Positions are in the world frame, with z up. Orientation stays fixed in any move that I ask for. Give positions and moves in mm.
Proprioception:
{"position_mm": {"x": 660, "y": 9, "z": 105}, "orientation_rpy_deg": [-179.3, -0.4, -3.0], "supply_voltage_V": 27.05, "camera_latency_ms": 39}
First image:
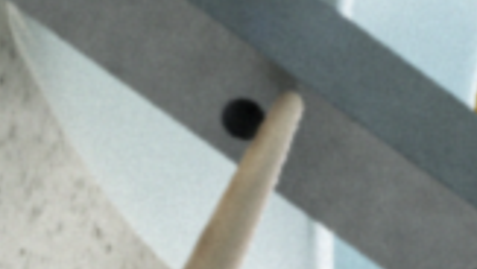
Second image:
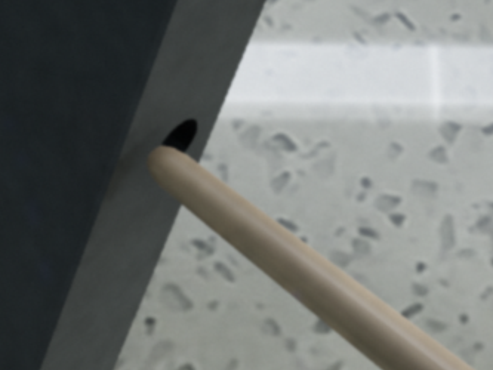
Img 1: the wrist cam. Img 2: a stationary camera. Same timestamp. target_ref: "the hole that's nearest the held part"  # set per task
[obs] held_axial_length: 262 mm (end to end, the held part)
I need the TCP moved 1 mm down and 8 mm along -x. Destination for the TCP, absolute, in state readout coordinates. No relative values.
{"x": 652, "y": 9, "z": 104}
